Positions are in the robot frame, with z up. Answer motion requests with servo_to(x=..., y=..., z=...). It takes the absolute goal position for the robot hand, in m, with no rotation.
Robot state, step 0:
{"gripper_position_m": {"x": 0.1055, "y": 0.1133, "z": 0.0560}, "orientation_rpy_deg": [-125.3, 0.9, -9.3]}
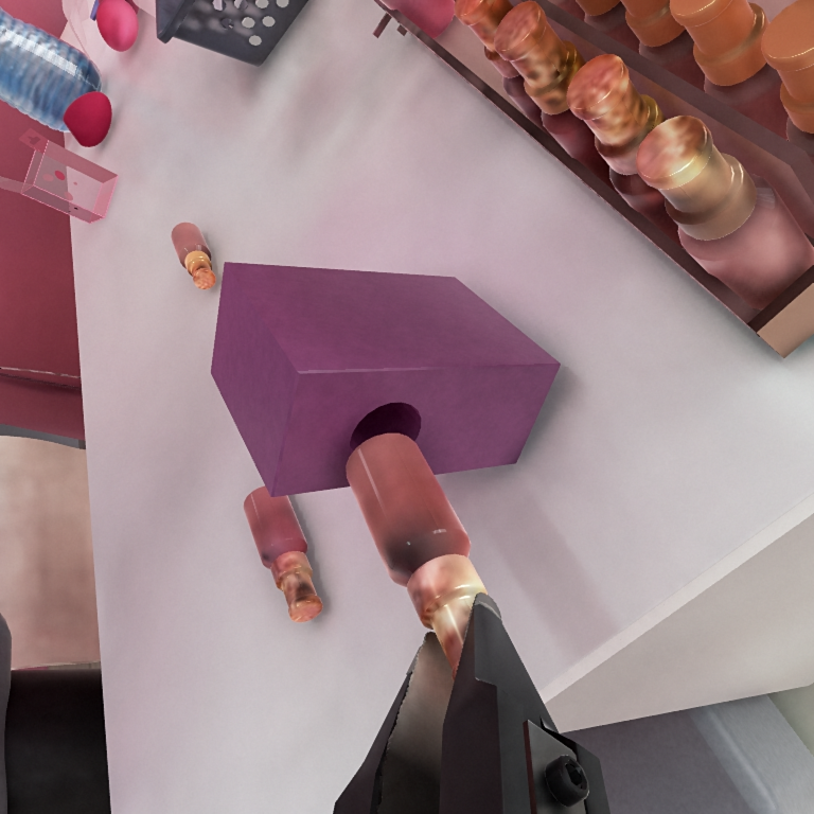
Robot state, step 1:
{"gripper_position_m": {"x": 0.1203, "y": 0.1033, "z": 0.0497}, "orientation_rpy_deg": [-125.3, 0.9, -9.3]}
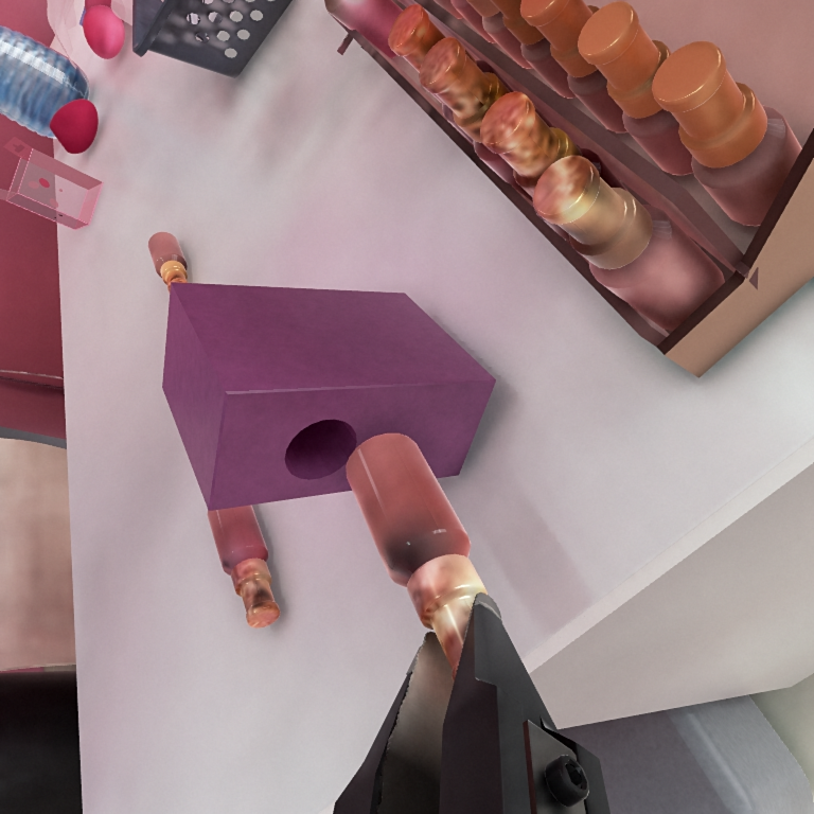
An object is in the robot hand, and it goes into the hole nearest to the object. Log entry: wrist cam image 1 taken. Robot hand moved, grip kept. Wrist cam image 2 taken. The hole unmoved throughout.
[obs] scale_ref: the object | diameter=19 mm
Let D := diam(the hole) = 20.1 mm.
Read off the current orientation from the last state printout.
[-125.3, 0.9, -9.3]

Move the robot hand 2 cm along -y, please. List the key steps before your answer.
Now at {"x": 0.1203, "y": 0.1033, "z": 0.0497}
Move by {"x": 0.0000, "y": -0.0200, "z": 0.0000}
x: 0.1203 + 0.0000 = 0.1203
y: 0.1033 - 0.0200 = 0.0833
z: 0.0497 + 0.0000 = 0.0497
Final answer: servo_to(x=0.1203, y=0.0833, z=0.0497)
